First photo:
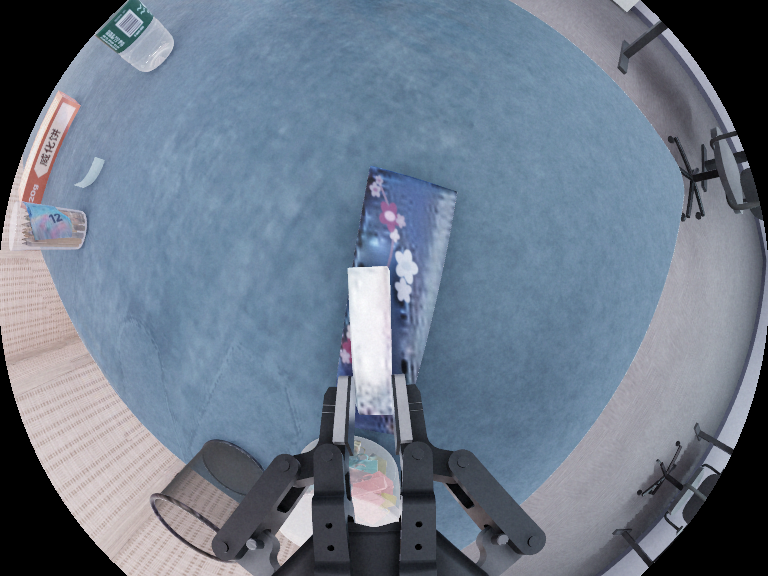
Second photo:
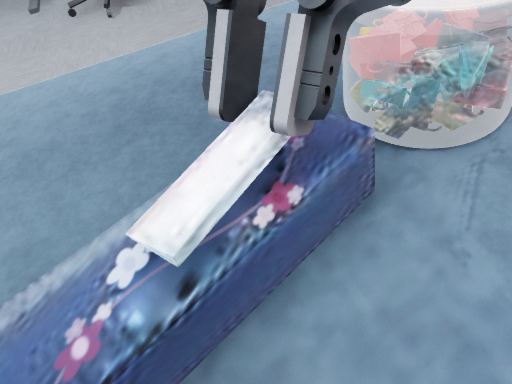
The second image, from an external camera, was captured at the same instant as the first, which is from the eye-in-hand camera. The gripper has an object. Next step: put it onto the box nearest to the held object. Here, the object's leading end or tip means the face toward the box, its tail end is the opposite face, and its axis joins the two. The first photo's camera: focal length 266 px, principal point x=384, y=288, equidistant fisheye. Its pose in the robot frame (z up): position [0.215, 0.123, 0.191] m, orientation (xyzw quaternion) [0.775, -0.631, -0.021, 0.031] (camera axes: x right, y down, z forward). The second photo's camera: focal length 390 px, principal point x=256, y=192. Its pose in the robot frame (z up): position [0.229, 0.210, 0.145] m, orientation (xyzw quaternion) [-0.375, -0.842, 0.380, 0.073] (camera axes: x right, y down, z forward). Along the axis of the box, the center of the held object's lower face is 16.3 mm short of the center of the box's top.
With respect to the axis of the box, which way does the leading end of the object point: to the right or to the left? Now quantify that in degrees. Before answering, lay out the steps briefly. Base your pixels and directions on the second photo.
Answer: Leading end at x=230, y=173
10 mm back along its center line: x=224, y=151
If it were straight, that would be at x=224, y=151
The difference has a component of 0.5 px to the left
At about 2.99 px/mm, that's 0.5 / 2.99 = 0.2 mm
Its tail end leans asin(0.2 / 10) = 1° that way, so its leading end points to the right
Answer: right, 1 degree
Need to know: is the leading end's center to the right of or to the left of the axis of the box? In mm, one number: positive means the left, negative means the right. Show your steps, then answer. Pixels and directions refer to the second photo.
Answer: Leading end at x=230, y=173, box at x=198, y=223
Gap along the axis ≈ 16.3 mm
Pushed straight on, it lands at x=239, y=204
Its miss has a component of 44.6 px to the right
Scale that way ≈ 2.67 px/mm
Offset = 44.6 / 2.67 = 16.7 mm
Answer: -16.7
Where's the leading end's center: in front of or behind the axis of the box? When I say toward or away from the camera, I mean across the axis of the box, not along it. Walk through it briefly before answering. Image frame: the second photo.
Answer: Leading end at x=230, y=173, box at x=198, y=223
Gap along the axis ≈ 16.3 mm
Pushed straight on, it lands at x=239, y=204
Its miss has a component of 4.3 px away from the viewer
Scale that way ≈ 1.91 px/mm
Offset = 4.3 / 1.91 = 2.3 mm
Answer: behind
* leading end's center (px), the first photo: x=371, y=342
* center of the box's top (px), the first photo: x=386, y=310
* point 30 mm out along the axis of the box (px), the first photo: x=388, y=320
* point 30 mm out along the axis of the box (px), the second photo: x=174, y=163
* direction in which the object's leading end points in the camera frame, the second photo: [0.18, 0.69, 0.70]
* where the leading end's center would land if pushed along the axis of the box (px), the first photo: x=372, y=335
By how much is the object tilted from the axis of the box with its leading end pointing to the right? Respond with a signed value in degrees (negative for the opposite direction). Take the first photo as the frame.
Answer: -1
